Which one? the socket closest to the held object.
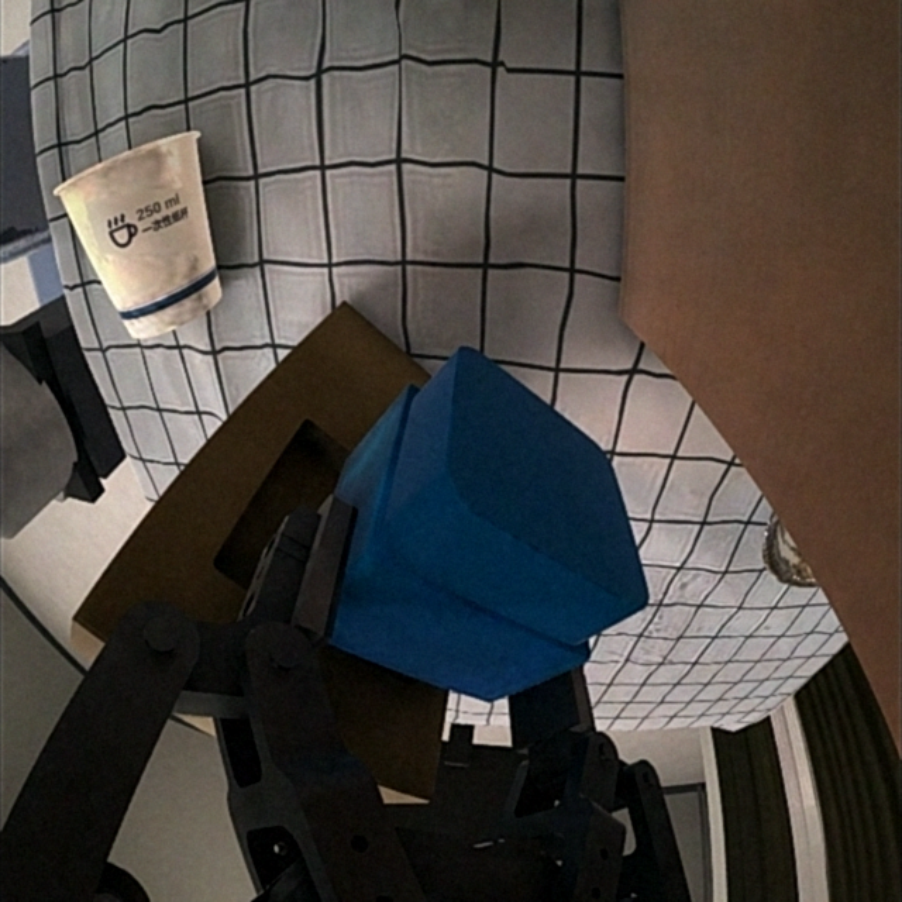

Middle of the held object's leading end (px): (414, 577)
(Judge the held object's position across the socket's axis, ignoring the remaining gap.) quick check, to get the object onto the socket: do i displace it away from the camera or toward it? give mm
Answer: toward the camera, 3 mm
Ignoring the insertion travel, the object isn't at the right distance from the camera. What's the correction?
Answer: Bring it closer to the camera.
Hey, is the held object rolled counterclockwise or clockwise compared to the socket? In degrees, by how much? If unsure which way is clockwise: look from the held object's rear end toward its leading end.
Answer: Counterclockwise, 4°
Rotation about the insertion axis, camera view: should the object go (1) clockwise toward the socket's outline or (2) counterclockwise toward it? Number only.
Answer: 1
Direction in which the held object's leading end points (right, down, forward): [-0.61, 0.60, 0.51]
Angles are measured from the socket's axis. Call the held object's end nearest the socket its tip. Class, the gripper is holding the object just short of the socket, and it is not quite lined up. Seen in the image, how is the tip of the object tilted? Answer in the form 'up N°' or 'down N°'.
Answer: down 5°
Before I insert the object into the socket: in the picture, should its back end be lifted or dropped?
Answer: Dropped
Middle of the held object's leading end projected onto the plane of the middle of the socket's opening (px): (393, 589)
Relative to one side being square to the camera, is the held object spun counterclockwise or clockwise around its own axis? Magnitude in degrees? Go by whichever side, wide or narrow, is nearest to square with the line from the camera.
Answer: Counterclockwise, 35°
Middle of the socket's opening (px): (354, 544)
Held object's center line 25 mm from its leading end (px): (467, 536)
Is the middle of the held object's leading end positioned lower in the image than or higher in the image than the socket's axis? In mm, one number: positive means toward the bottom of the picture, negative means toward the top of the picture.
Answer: +19
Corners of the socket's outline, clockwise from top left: (306, 416), (448, 527), (417, 689), (210, 565)
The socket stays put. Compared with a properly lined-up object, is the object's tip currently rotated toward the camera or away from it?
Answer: The tip is rotated 2° away from the camera.
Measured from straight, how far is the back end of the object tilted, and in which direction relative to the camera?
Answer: 2°, toward the camera
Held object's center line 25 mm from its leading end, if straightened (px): (473, 542)
